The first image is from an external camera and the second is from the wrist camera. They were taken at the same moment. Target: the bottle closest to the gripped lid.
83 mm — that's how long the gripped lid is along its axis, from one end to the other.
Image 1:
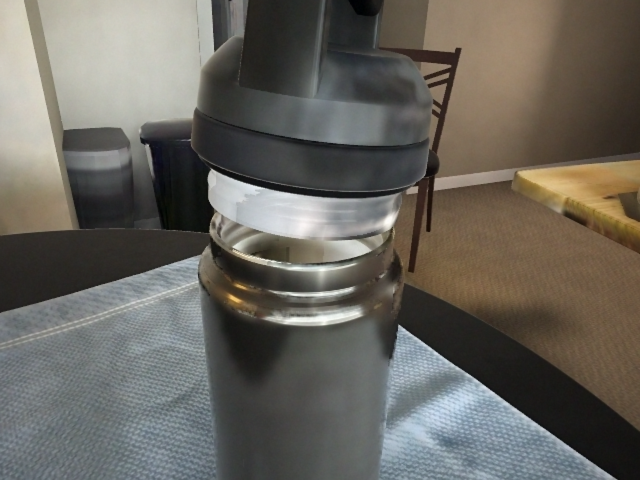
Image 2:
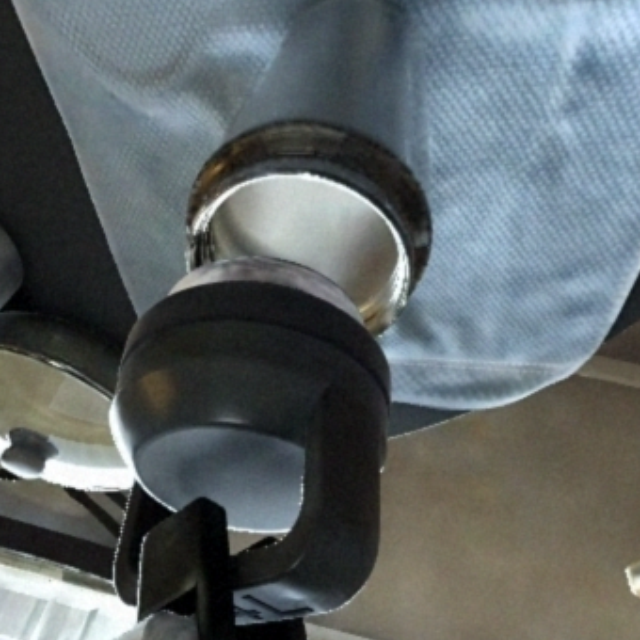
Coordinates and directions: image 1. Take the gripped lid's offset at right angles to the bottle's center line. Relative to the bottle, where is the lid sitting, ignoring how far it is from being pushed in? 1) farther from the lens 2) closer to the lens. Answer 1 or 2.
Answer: 2

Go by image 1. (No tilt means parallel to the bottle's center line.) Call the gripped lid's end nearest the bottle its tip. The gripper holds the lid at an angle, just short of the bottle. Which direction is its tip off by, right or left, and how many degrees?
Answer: Left, 5 degrees

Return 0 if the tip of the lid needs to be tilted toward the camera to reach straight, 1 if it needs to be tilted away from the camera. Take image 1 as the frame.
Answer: 1

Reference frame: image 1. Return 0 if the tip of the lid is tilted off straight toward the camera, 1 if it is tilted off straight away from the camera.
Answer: 0
